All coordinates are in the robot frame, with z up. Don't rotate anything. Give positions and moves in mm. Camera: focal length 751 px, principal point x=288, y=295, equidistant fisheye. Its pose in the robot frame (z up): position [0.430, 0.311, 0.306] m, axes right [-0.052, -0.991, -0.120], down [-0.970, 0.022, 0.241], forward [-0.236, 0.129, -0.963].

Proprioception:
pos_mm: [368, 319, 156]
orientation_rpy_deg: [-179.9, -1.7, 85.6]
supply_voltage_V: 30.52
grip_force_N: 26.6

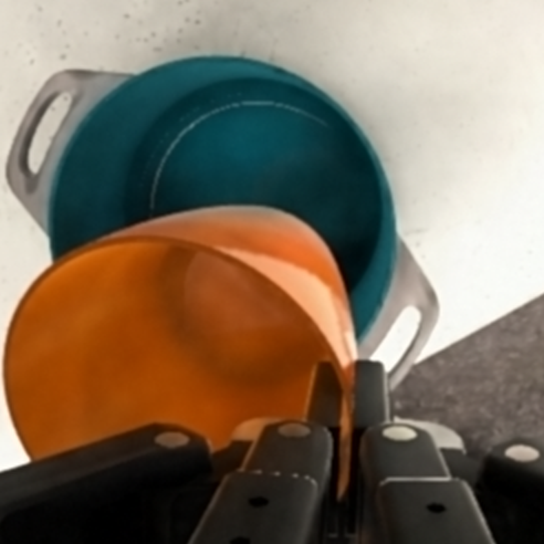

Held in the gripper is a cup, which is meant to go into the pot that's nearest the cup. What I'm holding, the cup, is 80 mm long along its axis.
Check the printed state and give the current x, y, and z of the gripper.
[368, 319, 156]
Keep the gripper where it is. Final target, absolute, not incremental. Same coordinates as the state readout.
[368, 319, 156]
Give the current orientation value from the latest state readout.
[-179.9, -1.7, 85.6]
